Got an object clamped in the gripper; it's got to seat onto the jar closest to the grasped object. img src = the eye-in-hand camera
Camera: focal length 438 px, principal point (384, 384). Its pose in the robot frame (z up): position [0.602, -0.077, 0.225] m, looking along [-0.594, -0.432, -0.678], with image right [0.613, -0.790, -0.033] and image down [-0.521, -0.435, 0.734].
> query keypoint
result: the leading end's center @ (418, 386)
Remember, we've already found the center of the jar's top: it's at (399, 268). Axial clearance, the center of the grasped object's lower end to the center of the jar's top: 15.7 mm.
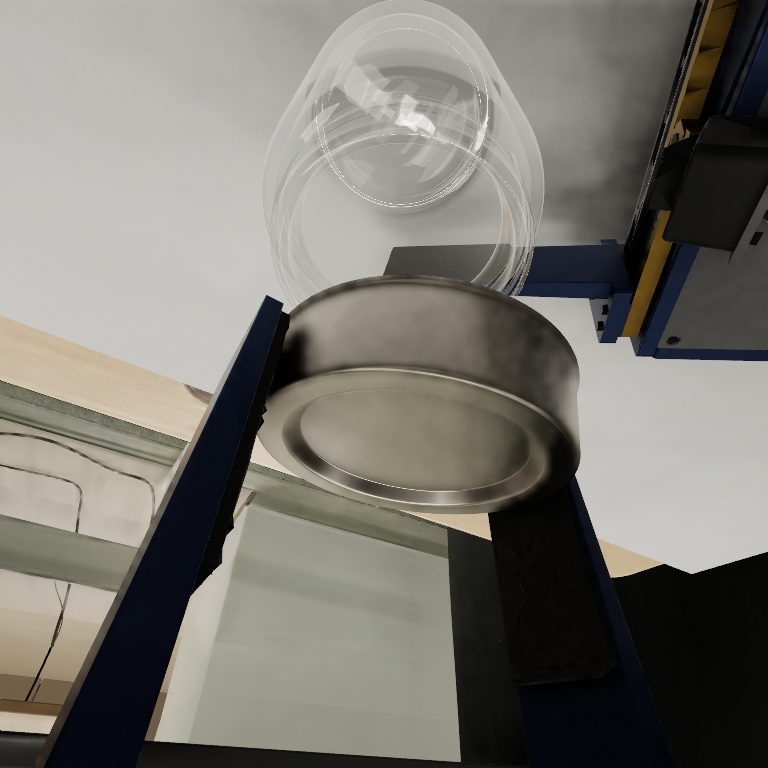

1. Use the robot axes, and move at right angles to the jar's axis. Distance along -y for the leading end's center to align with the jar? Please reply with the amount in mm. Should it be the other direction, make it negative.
-18.8
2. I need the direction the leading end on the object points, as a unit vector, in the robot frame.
[0.19, 0.00, -0.98]
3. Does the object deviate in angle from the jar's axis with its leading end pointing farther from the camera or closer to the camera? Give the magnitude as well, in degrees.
9° closer
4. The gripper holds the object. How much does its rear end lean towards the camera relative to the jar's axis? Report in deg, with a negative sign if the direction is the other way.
-9
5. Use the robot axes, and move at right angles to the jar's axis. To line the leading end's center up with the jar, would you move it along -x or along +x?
+x
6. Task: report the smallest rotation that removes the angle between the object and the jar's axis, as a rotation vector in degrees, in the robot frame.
[0, 11, 0]
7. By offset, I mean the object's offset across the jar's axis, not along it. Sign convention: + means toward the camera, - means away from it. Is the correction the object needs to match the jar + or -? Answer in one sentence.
The correction is +.
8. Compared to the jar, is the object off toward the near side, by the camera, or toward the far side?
Toward the far side, 23.9 mm.
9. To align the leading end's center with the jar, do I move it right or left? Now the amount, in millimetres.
4.3 mm left
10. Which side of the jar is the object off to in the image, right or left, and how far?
Right, 4.3 mm
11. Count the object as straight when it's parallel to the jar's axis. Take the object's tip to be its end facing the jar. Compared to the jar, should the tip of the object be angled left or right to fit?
Left.
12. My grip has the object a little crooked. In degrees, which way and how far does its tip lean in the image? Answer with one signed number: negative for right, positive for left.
-7°
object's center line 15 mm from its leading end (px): (412, 439)
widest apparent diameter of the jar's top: 265 px
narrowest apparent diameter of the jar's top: 236 px
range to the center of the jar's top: 10.6 cm
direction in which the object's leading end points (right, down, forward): [0.15, -0.82, 0.55]
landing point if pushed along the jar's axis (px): (417, 344)
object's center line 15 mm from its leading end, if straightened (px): (420, 434)
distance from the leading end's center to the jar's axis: 24.3 mm
